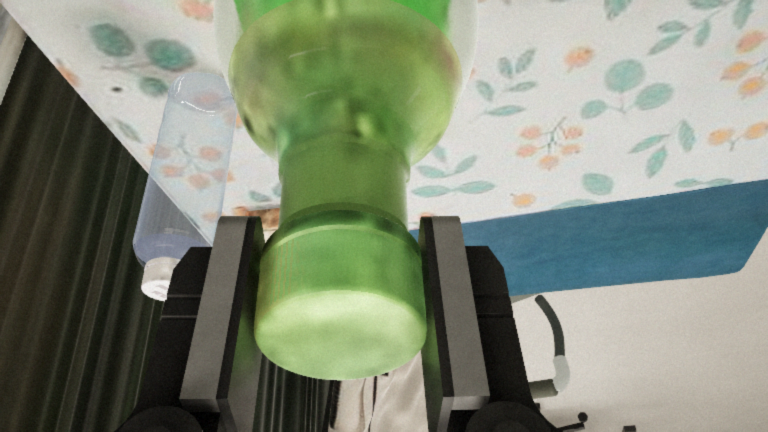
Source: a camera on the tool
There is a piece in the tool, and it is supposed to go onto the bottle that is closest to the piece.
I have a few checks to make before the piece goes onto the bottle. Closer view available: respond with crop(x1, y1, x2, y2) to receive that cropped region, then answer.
crop(200, 130, 470, 400)
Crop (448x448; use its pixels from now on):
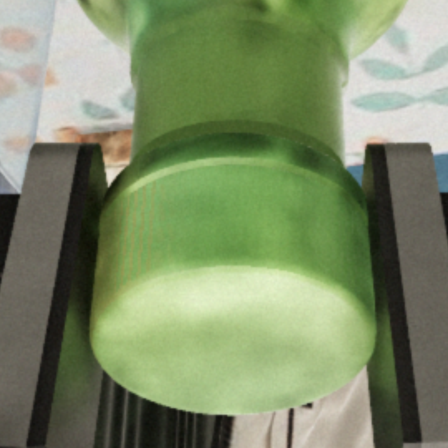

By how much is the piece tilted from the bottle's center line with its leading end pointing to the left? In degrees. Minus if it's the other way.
1

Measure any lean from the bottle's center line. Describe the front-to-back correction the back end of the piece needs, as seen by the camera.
Leaning away from the camera

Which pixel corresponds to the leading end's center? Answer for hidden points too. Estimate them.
(236, 221)

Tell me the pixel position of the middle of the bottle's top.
(238, 182)

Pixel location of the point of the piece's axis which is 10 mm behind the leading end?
(235, 295)

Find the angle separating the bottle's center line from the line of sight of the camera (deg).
59°

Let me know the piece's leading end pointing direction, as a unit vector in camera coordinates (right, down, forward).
[-0.03, -0.74, 0.67]

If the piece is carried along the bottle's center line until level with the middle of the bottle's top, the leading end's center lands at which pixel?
(237, 183)

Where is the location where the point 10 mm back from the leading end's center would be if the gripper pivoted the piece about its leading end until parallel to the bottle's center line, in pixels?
(233, 302)
